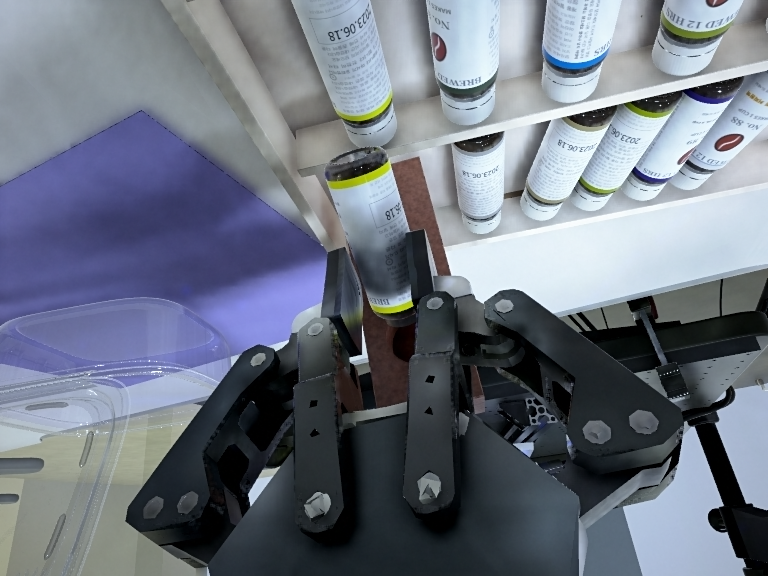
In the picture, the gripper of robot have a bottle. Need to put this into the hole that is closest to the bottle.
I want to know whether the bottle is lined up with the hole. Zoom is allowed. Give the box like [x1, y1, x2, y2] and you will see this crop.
[230, 70, 600, 440]
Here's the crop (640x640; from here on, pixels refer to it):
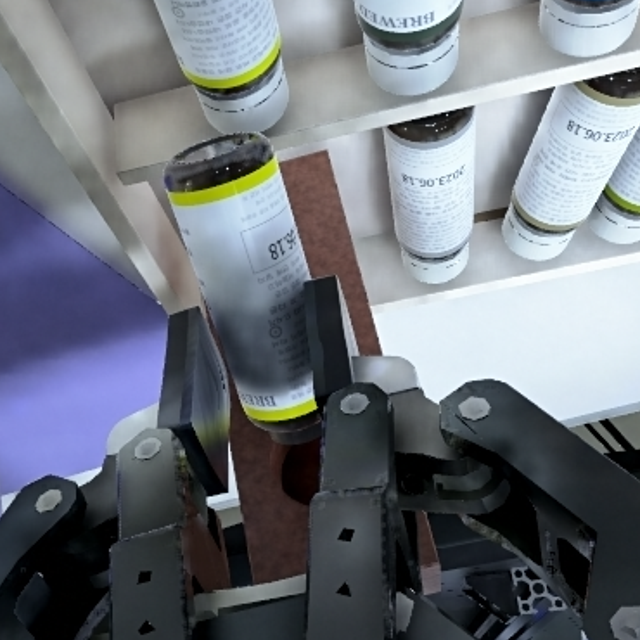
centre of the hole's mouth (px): x=323, y=455
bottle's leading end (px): x=301, y=425
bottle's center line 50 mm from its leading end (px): x=240, y=233
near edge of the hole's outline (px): x=343, y=503
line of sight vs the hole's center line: 20 deg
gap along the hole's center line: 8.7 mm
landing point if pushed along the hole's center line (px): x=307, y=437

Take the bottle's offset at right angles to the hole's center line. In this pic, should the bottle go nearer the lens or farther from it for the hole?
Nearer

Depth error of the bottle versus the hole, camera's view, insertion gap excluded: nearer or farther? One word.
farther

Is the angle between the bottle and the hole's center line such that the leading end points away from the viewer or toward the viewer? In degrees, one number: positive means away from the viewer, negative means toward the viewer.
-36

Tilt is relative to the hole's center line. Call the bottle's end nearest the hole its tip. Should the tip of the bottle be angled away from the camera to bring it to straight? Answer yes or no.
yes
